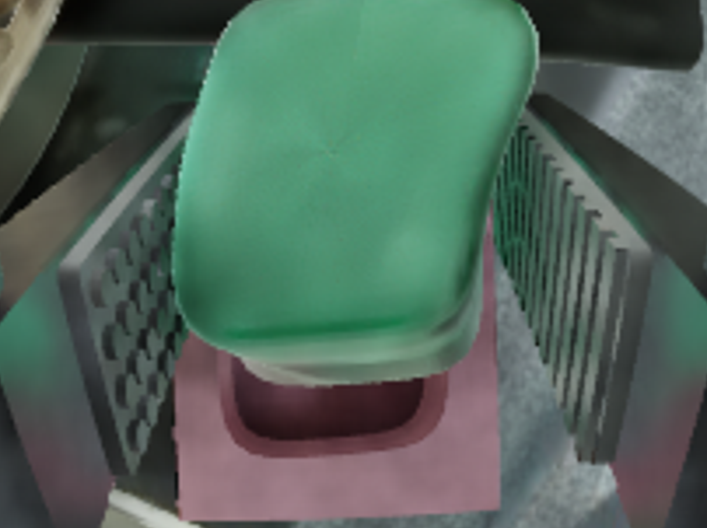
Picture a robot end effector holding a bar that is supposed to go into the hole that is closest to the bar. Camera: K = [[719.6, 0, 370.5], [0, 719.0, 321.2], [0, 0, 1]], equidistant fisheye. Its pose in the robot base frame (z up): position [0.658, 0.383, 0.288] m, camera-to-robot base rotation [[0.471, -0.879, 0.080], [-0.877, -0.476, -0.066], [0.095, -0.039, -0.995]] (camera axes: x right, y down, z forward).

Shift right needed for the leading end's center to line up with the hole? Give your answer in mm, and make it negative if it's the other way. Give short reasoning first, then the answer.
Leading end at [357, 238], hole at [335, 321]
Gap along the axis ≈ 19.7 mm
Pushed straight in, it lands at [349, 254]
Its miss has a component of 13.7 px right
Scale that way ≈ 5.34 px/mm
Offset = 13.7 / 5.34 = 2.6 mm
Answer: -2.6

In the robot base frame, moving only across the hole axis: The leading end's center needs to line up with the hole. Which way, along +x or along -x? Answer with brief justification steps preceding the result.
Move right ≈ -2.6 mm, along [0.47, -0.88, 0.00]
Move down in the image ≈ 12.5 mm, along [-0.88, -0.47, 0.00]
x: -2.6 × 0.47 + 12.5 × -0.88 = -12.2 mm
Answer: -x

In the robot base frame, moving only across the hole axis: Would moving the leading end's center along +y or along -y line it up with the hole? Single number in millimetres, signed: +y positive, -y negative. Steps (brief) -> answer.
Move right ≈ -2.6 mm, along [0.47, -0.88, 0.00]
Move down in the image ≈ 12.5 mm, along [-0.88, -0.47, 0.00]
y: -2.6 × -0.88 + 12.5 × -0.47 = -3.6 mm
Answer: -3.6

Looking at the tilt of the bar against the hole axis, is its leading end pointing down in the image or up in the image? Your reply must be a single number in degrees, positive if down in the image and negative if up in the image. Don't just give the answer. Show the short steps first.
Leading end at [357, 238]
30 mm back along its center line: [354, 183]
If it were straight, that would be at [376, 200]
The difference has a component of 16.9 px up in the image
At about 8.09 px/mm, that's 16.9 / 8.09 = 2.1 mm
Its rear end leans asin(2.1 / 30) = 4° that way, so its leading end points down in the image
Answer: +4

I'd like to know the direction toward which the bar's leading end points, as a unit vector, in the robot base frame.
[-0.02, -0.11, -0.99]

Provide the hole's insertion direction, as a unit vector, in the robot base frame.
[0.00, 0.00, -1.00]

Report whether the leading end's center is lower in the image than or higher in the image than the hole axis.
Higher

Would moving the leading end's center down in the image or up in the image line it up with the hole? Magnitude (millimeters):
12.5 mm down

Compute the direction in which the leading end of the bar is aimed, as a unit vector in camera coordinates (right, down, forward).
[-0.01, 0.11, 0.99]

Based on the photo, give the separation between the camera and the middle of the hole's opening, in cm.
13.4 cm

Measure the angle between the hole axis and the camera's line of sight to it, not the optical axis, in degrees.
3

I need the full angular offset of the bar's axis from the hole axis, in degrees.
7
